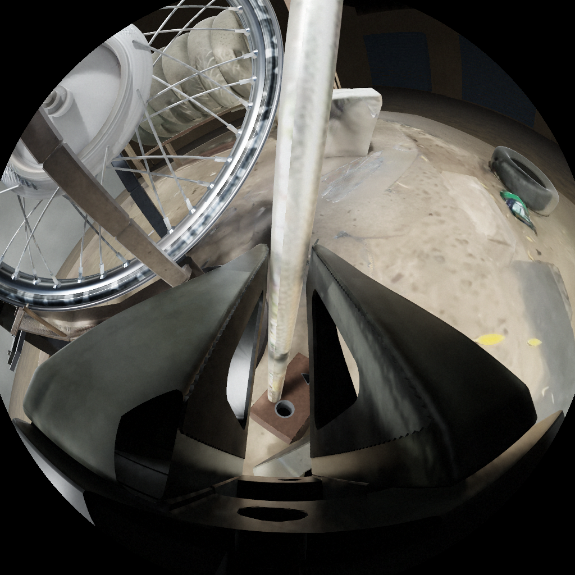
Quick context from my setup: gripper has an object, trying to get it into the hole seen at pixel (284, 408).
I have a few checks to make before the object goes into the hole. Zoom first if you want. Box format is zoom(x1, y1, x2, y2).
zoom(220, 360, 320, 460)
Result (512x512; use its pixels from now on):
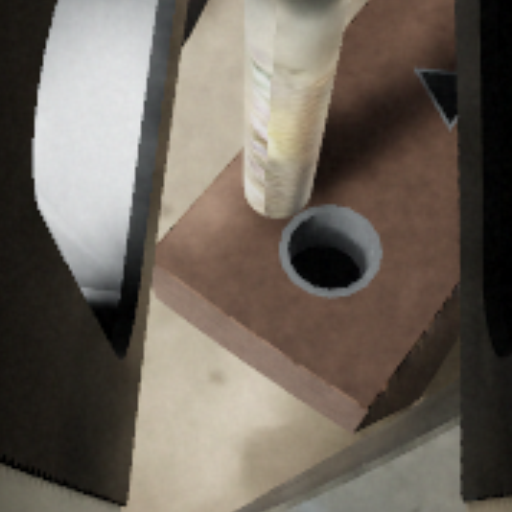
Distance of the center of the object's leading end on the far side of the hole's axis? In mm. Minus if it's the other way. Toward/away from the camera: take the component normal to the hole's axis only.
+12
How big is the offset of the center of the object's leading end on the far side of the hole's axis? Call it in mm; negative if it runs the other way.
+12
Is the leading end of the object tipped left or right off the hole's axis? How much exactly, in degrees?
1° left
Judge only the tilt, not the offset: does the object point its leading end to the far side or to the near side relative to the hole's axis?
far side
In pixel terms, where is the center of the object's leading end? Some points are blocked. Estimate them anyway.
x=277, y=187
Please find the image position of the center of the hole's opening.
x=330, y=250
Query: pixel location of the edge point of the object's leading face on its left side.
x=244, y=181
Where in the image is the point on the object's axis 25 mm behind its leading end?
x=282, y=149
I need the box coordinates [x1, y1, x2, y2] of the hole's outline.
[288, 213, 372, 288]
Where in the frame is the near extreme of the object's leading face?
x=272, y=218
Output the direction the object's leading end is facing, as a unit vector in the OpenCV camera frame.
[-0.09, 0.71, 0.70]
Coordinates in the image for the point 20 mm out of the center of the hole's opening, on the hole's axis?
x=338, y=218
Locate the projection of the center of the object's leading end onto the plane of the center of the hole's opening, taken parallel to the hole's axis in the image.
x=277, y=188
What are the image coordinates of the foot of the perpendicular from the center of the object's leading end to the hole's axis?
x=330, y=249
